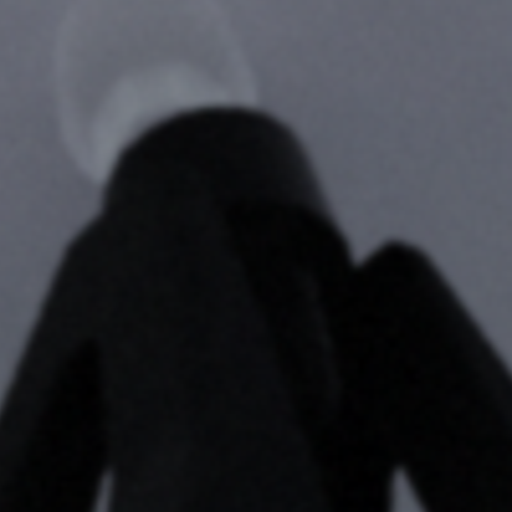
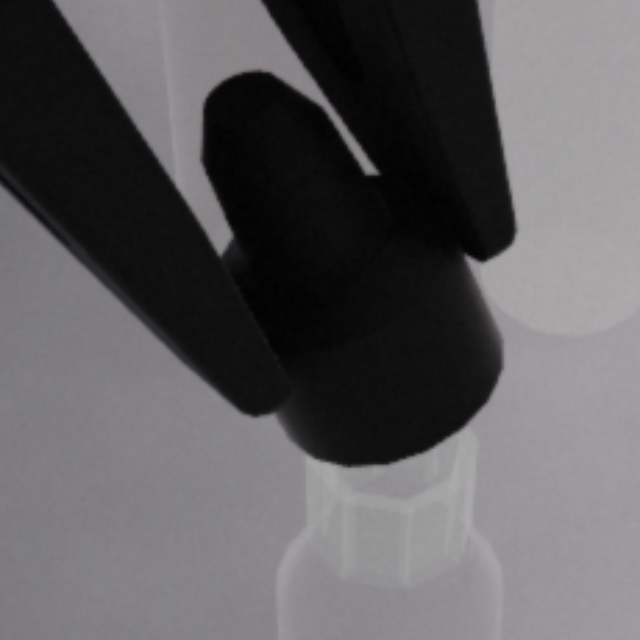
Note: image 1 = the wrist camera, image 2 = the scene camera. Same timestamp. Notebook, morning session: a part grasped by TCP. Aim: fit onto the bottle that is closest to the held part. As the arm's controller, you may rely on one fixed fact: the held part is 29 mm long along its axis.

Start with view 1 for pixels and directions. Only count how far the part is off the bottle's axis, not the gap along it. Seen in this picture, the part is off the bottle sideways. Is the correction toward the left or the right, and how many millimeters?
Toward the left, 2.3 mm
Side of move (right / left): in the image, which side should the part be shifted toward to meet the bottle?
Left
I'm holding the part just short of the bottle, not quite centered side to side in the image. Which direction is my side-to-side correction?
Leftward.
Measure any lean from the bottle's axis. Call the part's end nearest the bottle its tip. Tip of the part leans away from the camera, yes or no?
No
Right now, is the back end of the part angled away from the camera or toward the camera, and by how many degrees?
Away from the camera, 20 degrees
